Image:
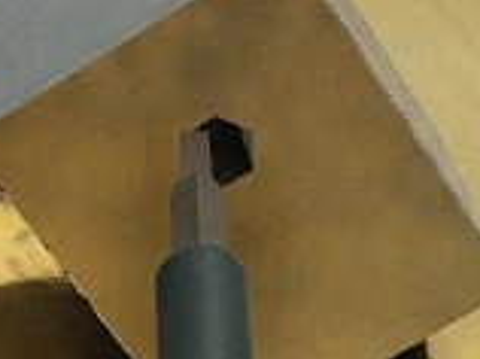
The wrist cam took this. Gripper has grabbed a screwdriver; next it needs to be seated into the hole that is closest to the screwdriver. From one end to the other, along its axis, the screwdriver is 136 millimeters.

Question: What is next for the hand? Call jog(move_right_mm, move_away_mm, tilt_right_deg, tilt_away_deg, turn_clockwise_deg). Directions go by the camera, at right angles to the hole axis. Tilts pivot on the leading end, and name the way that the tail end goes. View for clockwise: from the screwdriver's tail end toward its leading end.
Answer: jog(1.4, 3.8, 9, -7, 0)

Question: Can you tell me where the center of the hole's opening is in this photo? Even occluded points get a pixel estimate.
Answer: [217, 153]

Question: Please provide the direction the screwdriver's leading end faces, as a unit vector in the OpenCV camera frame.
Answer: [0.02, -0.60, 0.80]

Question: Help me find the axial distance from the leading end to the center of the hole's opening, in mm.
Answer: 2.2 mm

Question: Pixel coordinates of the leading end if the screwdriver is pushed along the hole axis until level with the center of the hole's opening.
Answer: [190, 120]

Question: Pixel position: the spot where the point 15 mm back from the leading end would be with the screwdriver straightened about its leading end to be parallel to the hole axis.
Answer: [222, 227]

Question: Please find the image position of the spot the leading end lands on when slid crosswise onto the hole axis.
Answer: [221, 166]
